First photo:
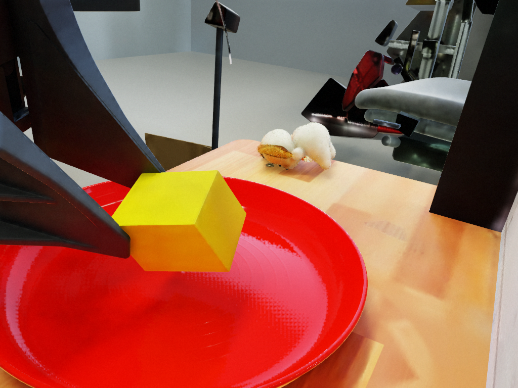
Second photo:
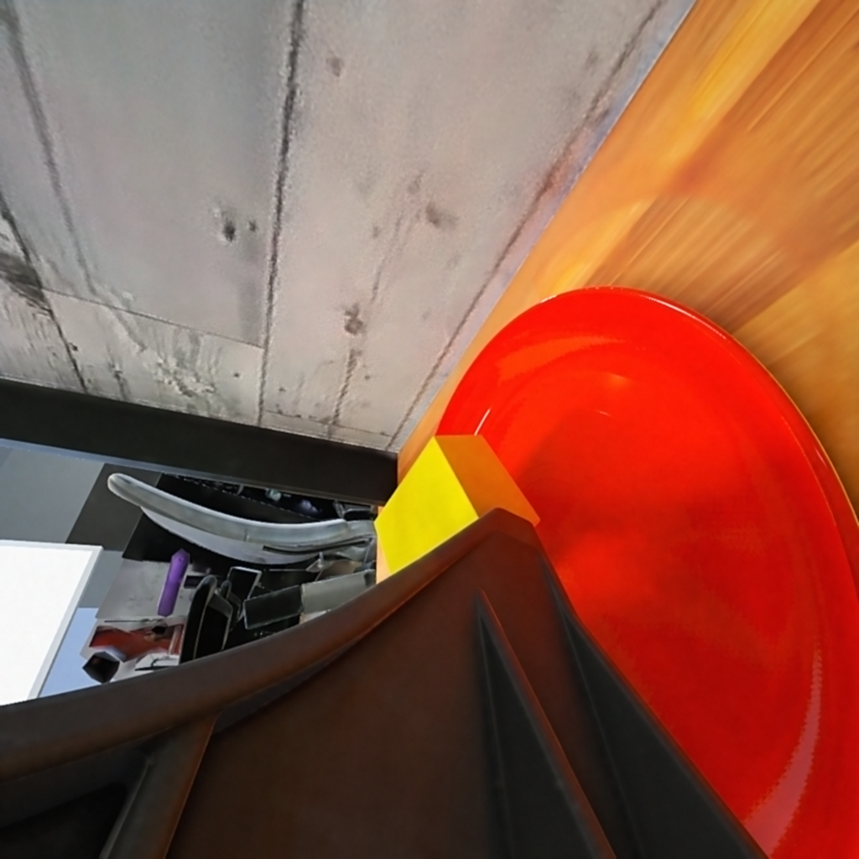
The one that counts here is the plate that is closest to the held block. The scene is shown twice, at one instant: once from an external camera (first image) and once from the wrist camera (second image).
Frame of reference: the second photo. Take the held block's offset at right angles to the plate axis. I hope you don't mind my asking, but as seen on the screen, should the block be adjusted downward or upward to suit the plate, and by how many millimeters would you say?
Downward, 14.3 mm

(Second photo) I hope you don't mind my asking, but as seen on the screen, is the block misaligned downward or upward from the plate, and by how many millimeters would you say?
Upward, 14.3 mm

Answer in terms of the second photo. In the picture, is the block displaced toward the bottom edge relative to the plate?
No

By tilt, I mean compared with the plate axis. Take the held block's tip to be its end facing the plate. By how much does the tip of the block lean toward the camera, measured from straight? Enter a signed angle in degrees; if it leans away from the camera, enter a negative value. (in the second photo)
-15°

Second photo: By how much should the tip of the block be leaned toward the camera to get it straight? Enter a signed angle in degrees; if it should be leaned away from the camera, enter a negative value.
15°

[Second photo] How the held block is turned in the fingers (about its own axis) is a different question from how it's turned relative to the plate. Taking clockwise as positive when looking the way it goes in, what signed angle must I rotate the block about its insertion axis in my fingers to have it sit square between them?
6°
